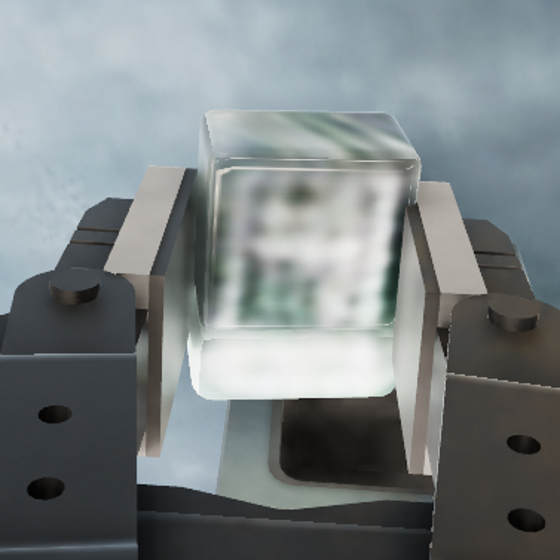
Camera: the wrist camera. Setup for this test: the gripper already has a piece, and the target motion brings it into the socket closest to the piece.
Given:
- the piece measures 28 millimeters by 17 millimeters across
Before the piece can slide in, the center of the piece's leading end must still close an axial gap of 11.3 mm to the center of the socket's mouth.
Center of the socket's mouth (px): (394, 437)
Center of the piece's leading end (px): (288, 370)
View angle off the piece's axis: 56°
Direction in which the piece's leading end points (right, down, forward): [-0.07, 0.94, 0.34]
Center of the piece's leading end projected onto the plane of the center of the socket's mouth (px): (284, 438)
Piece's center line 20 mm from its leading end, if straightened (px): (296, 242)

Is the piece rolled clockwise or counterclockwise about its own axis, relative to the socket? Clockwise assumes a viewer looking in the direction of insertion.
Counterclockwise

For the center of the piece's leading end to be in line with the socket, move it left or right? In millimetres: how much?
Right, 15.5 mm

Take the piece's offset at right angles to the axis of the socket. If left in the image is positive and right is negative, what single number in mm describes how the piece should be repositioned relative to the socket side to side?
-15.5 mm

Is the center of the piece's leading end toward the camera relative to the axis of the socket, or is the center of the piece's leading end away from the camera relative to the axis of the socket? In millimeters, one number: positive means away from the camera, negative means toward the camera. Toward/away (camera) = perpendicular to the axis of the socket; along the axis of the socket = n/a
-2.9

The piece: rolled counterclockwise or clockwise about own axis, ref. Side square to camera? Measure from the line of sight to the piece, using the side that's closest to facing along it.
Counterclockwise

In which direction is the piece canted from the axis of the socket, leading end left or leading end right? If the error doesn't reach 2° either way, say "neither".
neither

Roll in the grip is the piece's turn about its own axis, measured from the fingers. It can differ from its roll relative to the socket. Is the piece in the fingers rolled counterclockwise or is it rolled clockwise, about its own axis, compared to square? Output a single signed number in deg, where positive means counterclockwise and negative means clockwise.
10
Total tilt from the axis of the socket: 1°
